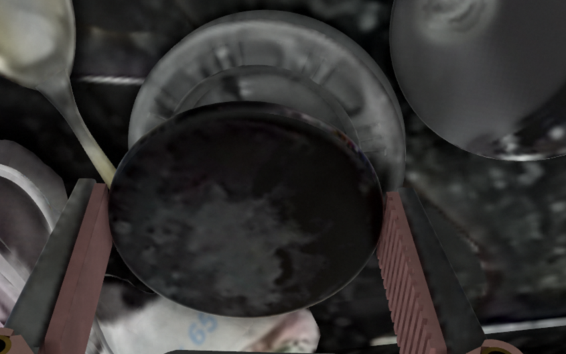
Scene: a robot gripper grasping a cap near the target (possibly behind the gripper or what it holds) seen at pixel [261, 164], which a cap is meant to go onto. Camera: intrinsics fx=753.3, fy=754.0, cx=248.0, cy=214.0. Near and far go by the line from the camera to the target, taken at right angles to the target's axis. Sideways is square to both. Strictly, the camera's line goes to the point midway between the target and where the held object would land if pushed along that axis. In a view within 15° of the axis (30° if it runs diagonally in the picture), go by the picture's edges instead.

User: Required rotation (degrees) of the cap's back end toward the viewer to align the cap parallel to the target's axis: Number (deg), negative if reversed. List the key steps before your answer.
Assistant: Leading end at (245, 216)
10 mm back along its center line: (245, 242)
If it were straight, that would be at (237, 234)
The difference has a component of 5.4 px away from the viewer
At about 3.5 px/mm, that's 5.4 / 3.5 = 1.5 mm
Its back end leans asin(1.5 / 10) = 9° that way, so its leading end points toward the viewer
=> 9

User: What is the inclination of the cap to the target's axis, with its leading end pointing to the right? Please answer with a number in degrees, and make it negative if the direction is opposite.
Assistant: -15

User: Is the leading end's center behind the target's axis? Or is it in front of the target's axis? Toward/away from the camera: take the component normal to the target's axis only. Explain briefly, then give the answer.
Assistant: Leading end at (245, 216), target at (261, 164)
Gap along the axis ≈ 18.1 mm
Pushed straight on, it lands at (258, 187)
Its miss has a component of 22.5 px away from the viewer
Scale that way ≈ 3.27 px/mm
Offset = 22.5 / 3.27 = 6.9 mm
=> Behind

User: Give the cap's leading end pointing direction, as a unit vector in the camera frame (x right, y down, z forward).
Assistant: [0.01, -0.65, 0.76]

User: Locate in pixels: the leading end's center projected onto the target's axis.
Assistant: (248, 191)
